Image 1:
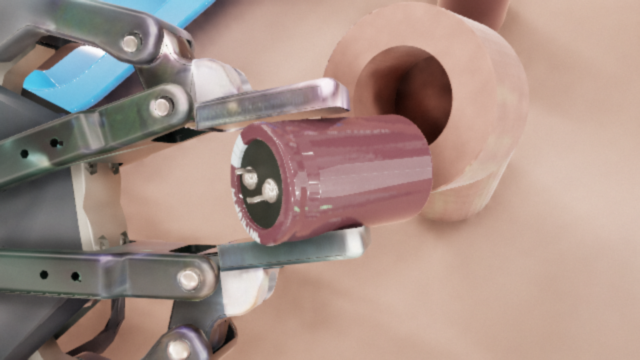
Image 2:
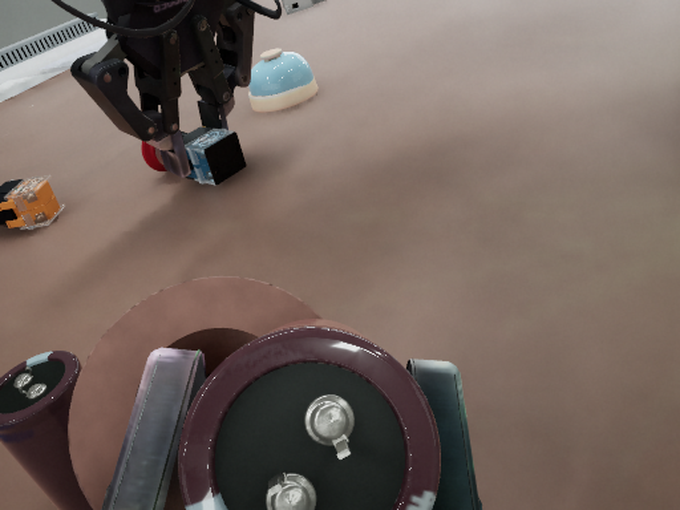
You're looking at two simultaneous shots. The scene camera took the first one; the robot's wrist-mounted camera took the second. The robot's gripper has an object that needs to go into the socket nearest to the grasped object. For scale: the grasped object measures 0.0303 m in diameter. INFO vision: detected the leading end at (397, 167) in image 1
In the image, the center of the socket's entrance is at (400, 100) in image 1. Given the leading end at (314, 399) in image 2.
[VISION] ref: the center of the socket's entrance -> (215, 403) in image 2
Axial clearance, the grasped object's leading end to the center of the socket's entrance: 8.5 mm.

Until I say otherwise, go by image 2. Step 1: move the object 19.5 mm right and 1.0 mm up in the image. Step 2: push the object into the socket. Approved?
No. That move goes the wrong way. Swing the object's rear end 23 deg up in the image, pivoting on its leading end. Move the object 19.5 mm left and 1.0 mm up in the image. Then push it straight in.

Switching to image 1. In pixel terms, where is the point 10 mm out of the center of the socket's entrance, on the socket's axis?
(385, 99)

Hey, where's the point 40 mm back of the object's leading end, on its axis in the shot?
(276, 182)

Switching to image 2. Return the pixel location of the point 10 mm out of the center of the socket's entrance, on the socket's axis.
(209, 390)

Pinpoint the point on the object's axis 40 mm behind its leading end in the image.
(311, 450)

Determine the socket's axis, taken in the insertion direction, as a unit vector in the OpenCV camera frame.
[-0.07, 0.46, 0.88]

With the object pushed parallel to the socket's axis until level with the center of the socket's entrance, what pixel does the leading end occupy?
(313, 409)

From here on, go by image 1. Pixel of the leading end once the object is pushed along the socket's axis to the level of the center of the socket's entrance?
(409, 166)

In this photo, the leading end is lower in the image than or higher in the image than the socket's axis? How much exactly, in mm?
Lower, 19.4 mm

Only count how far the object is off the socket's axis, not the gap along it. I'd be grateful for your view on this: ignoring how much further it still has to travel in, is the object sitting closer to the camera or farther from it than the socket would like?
closer

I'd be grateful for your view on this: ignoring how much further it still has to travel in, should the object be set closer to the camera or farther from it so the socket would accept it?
farther
